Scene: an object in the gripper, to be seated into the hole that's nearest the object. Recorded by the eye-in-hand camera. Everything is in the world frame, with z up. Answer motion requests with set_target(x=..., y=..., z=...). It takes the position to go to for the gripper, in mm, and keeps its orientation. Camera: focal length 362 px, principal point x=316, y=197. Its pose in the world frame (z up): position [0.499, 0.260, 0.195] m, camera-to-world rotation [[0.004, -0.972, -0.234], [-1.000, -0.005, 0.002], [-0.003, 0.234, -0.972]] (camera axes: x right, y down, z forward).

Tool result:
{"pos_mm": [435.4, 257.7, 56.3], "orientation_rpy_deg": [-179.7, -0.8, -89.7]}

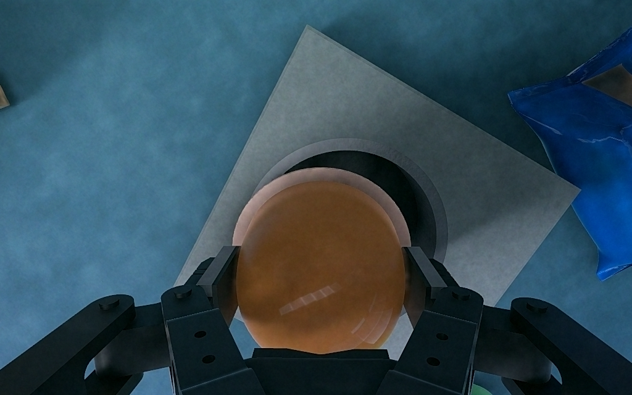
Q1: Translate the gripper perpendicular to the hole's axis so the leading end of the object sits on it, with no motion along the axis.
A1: set_target(x=439.3, y=246.6, z=56.3)
